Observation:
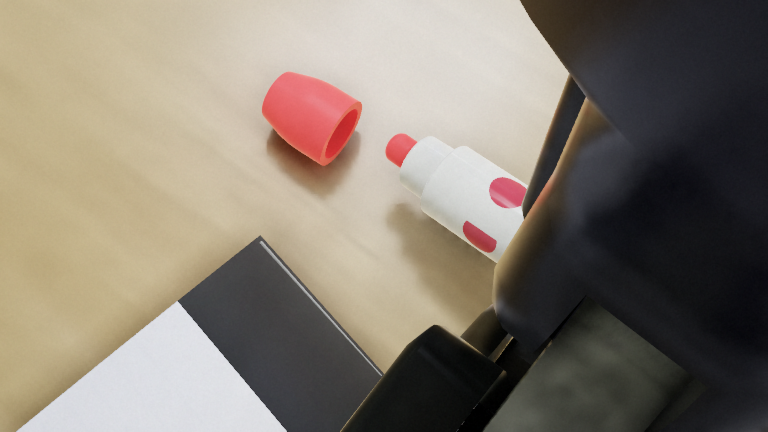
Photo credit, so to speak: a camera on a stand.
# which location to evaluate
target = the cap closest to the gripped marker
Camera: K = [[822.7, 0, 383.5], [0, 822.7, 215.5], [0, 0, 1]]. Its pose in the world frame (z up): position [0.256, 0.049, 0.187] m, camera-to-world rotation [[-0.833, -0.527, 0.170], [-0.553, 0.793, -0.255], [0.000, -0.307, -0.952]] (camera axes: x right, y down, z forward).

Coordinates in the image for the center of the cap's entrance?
(341, 133)

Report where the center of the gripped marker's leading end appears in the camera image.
(391, 143)

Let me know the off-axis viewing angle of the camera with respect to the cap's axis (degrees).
75 degrees

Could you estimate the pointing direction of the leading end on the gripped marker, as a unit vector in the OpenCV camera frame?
[-0.75, -0.54, 0.37]

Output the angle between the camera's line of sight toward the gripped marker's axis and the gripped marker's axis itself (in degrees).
66 degrees

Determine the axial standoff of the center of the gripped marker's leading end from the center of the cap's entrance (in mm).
13.0 mm

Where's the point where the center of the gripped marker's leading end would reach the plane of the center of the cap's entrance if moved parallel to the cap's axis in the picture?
(343, 113)

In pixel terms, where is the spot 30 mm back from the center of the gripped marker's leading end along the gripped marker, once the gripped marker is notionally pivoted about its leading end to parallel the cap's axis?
(507, 214)

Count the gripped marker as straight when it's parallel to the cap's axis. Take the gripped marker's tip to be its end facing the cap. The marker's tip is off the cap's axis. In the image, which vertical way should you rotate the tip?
Down

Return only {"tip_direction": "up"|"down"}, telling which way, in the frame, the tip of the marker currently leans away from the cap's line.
{"tip_direction": "up"}

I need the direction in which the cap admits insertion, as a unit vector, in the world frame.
[1.00, 0.00, 0.00]

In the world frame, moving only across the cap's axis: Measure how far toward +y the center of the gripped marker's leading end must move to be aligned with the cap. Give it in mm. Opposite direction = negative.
1.5

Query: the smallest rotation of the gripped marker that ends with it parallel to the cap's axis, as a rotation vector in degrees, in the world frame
[0, -11, 6]

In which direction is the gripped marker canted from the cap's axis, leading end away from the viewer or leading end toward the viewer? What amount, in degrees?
Away, 12 degrees

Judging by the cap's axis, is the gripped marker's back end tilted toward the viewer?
Yes

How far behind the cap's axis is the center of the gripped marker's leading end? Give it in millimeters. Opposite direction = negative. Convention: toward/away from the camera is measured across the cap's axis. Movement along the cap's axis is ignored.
-7.5
